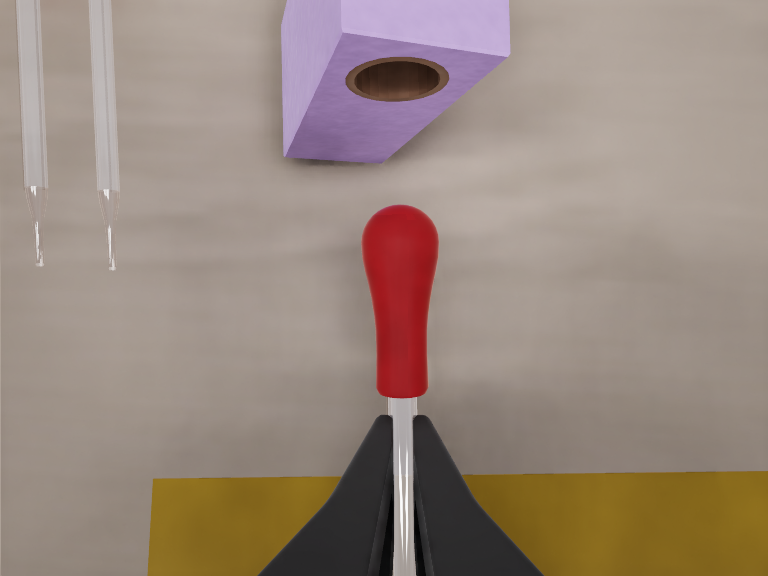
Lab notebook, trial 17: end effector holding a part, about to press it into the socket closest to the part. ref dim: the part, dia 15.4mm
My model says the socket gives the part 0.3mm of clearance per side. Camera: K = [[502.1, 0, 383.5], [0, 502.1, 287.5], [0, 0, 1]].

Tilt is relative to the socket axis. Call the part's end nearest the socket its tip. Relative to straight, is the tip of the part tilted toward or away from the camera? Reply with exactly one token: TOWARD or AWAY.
TOWARD
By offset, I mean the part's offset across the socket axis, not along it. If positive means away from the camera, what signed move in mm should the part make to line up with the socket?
-4.7 mm
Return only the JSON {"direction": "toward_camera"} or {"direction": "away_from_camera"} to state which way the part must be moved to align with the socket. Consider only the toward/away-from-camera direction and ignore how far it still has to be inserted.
{"direction": "toward_camera"}
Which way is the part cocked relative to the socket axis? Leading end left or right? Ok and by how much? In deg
0.4 deg right
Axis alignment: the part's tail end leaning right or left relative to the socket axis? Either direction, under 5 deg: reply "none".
none
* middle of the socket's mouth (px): (397, 81)
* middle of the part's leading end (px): (399, 204)
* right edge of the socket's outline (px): (440, 79)
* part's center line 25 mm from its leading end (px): (401, 329)
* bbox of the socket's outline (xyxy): [354, 61, 440, 98]
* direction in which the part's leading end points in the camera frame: [-0.02, -1.00, -0.10]
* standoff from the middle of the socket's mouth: 22.3 mm
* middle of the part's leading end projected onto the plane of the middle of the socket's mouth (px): (396, 91)
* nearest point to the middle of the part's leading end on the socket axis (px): (399, 199)
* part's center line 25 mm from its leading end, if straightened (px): (402, 331)
